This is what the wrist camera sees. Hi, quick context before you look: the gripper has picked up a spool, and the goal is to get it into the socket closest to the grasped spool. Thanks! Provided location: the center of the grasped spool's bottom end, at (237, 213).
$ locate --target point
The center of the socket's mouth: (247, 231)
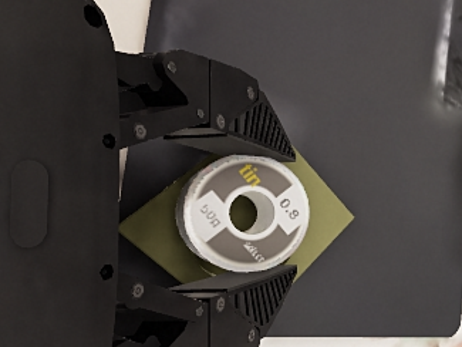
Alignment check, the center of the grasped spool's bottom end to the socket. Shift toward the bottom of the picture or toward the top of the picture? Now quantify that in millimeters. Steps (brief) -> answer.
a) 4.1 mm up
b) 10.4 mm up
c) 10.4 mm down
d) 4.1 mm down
Leading end at (237, 213), socket at (247, 231)
Gap along the axis ≈ 3.9 mm
Pushed straight in, it lands at (235, 213)
Its miss has a component of 18.8 px toward the top of the picture
Scale that way ≈ 1.8 px/mm
Offset = 18.8 / 1.8 = 10.4 mm
Answer: c
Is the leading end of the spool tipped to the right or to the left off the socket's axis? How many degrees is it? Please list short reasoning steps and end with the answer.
Leading end at (237, 213)
30 mm back along its center line: (252, 213)
If it were straight, that would be at (250, 215)
The difference has a component of 2.7 px to the right
At about 2.22 px/mm, that's 2.7 / 2.22 = 1.2 mm
Its tail end leans asin(1.2 / 30) = 2° that way, so its leading end points to the left
Answer: Left, 2°
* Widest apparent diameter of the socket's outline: 111 px
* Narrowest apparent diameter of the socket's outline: 103 px
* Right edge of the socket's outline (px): (298, 229)
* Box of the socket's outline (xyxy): [187, 180, 298, 283]
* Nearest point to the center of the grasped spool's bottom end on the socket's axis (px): (248, 232)
